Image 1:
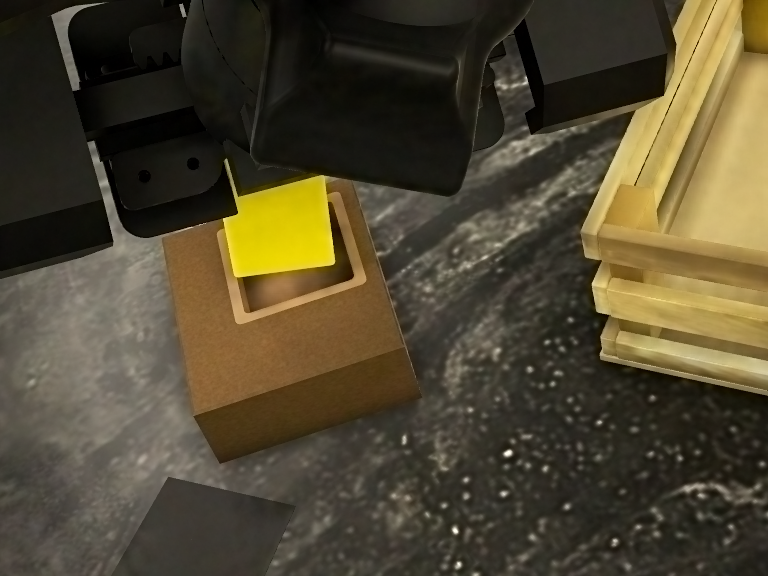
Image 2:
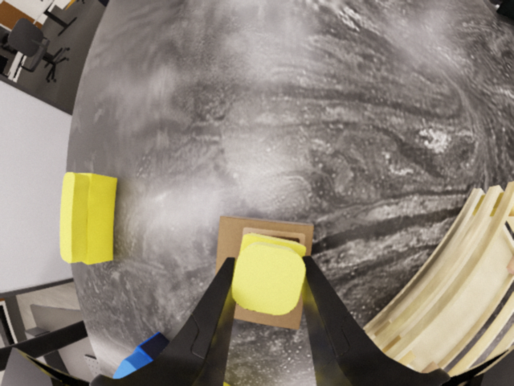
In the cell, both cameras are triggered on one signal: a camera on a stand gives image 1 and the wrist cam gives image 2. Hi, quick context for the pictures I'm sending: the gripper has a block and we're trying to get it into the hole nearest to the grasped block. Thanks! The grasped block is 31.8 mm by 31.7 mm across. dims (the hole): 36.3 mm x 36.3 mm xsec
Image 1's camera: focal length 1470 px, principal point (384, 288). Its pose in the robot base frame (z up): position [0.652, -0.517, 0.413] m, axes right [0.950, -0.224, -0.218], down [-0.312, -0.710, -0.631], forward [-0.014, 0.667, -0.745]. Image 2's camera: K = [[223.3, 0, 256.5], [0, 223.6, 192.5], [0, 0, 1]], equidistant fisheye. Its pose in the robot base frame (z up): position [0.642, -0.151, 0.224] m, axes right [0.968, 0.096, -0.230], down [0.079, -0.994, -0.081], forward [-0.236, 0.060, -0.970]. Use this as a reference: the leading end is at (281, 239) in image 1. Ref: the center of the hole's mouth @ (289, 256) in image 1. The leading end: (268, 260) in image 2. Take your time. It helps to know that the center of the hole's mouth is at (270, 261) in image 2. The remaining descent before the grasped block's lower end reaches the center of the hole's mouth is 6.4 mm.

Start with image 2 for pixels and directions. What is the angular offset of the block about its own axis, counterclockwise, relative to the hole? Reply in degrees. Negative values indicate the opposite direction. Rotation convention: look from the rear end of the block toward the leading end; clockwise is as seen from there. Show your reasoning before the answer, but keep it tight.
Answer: Across its leading end, its midline runs from (245, 255) to (292, 265)
Matched to the hole, that would run from (244, 257) to (292, 262)
So it's rolled about 6° clockwise
Final answer: -6

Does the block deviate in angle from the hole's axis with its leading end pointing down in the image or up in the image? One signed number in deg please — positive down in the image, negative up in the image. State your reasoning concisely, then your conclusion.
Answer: Leading end at (268, 260)
50 mm back along its center line: (268, 277)
If it were straight, that would be at (248, 284)
The difference has a component of 7.9 px up in the image
At about 2.13 px/mm, that's 7.9 / 2.13 = 3.7 mm
Its rear end leans asin(3.7 / 50) = 4° that way, so its leading end points down in the image
Final answer: +4

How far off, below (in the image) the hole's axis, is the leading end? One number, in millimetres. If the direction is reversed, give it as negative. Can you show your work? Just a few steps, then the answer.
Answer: Leading end at (268, 260), hole at (270, 261)
Gap along the axis ≈ 6.4 mm
Pushed straight in, it lands at (270, 258)
Its miss has a component of 2.7 px up in the image
Scale that way ≈ 1.41 px/mm
Offset = 2.7 / 1.41 = 1.9 mm
Final answer: -1.9

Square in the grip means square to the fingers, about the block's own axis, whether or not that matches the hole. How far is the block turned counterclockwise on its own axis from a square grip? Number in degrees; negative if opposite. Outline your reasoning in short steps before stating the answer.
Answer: Across its leading end, its midline runs from (245, 255) to (292, 265)
Square in the fingers, that would run from (244, 260) to (292, 260)
So it's rolled about 13° clockwise
Final answer: -13
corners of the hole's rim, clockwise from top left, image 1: (227, 234), (331, 200), (355, 278), (244, 314)
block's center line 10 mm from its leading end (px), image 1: (278, 214)
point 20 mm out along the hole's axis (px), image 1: (272, 214)
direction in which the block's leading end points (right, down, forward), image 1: [0.07, 0.74, 0.67]
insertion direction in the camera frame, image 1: [0.22, 0.63, 0.74]
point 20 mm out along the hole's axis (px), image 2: (264, 268)
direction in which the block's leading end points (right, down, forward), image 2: [0.05, 0.16, 0.99]
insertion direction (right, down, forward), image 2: [0.23, 0.08, 0.97]
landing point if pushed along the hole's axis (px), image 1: (287, 252)
